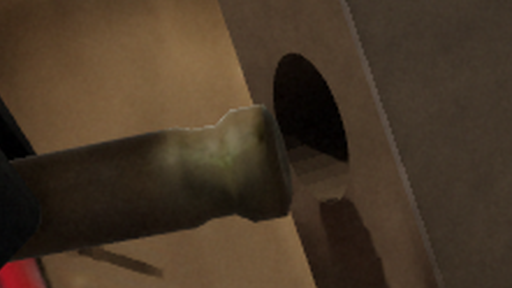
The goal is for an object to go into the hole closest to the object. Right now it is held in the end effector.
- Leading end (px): [283, 157]
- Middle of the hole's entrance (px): [310, 128]
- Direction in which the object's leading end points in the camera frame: [0.97, -0.22, -0.07]
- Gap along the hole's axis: 5.9 mm
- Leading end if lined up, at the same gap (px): [267, 141]
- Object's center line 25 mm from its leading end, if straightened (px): [96, 216]
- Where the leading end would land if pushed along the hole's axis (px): [327, 144]
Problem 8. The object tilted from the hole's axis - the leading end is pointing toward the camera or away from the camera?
Toward
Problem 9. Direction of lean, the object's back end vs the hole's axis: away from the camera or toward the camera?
Away
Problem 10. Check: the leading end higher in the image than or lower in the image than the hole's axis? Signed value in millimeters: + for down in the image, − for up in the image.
+2.5
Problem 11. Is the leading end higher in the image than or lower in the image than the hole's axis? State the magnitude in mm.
Lower, 2.5 mm
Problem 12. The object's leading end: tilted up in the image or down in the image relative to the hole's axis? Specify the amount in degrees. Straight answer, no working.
Down, 4°
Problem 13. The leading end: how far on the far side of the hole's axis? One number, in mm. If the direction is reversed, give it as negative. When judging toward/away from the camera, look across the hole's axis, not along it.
-3.6
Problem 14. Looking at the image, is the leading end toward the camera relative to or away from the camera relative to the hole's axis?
Toward
